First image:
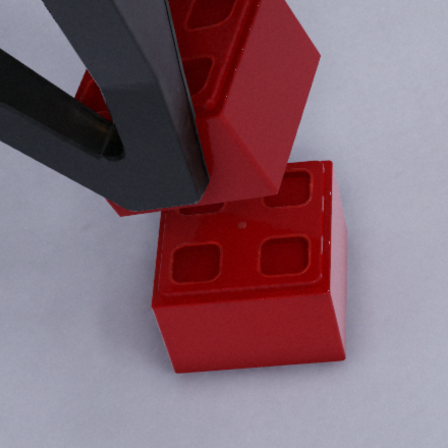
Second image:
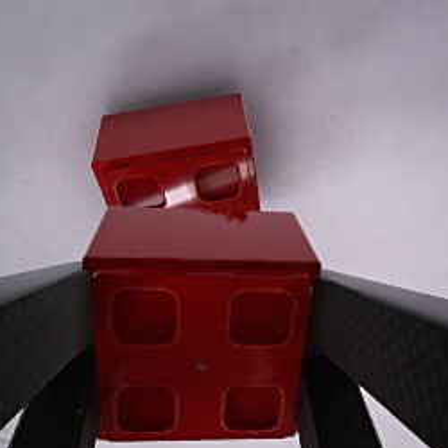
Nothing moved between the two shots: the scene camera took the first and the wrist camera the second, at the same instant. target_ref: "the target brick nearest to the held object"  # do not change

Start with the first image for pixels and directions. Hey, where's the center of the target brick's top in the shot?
[241, 224]
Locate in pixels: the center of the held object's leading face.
[220, 135]
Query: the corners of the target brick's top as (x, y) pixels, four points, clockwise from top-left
[168, 172], [324, 157], [321, 281], [155, 295]
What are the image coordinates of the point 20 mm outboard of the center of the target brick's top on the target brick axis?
[219, 146]
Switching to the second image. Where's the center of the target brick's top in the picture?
[187, 219]
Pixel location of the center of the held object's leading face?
[200, 291]
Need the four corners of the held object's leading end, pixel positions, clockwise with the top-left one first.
[105, 205], [295, 211], [277, 362], [114, 363]
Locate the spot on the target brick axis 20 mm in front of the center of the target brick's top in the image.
[189, 289]
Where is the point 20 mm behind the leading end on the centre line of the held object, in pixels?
[201, 361]
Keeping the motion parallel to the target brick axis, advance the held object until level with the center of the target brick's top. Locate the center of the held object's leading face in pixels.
[196, 218]
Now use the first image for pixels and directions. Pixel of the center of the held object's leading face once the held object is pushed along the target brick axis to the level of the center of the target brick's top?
[243, 216]
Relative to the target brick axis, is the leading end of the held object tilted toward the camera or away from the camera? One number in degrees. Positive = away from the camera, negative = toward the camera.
-6
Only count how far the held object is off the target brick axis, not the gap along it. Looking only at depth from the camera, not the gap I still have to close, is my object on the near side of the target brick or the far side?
It's on the far side.
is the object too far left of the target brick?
no
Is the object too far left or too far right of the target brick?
right
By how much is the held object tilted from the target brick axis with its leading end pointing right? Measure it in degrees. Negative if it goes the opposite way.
+16
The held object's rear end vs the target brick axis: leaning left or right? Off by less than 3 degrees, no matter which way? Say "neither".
Left
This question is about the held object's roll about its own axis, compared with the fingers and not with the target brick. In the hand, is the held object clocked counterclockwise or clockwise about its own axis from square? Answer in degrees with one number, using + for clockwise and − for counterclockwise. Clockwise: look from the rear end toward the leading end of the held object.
0
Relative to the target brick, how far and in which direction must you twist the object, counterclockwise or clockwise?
Twist it 13° counterclockwise.
